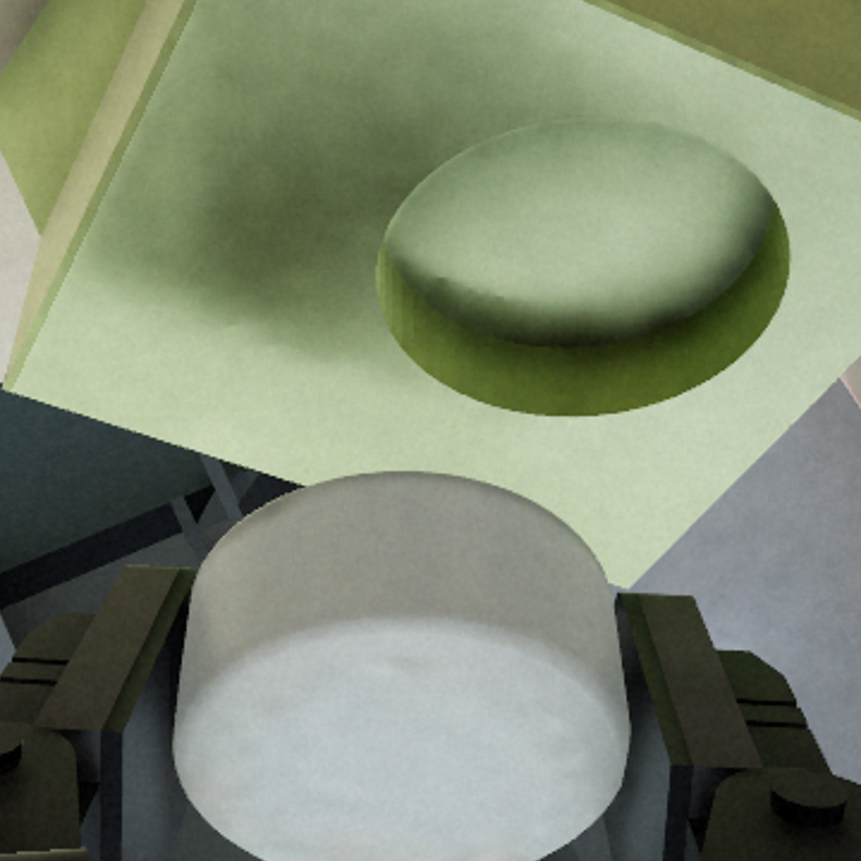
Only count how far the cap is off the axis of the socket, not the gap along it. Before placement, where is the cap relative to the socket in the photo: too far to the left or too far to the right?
It's too far to the left.
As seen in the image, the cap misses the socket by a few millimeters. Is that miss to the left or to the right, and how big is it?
To the left, 18.1 mm
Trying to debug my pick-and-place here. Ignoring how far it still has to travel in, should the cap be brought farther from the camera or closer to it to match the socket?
Closer
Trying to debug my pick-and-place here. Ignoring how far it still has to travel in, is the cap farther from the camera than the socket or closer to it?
Farther
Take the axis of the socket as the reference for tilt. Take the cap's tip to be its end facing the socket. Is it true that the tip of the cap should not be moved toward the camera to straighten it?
No
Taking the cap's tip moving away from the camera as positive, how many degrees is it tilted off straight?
5°
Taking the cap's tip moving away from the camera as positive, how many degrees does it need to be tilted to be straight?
-5°
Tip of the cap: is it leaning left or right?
Left.
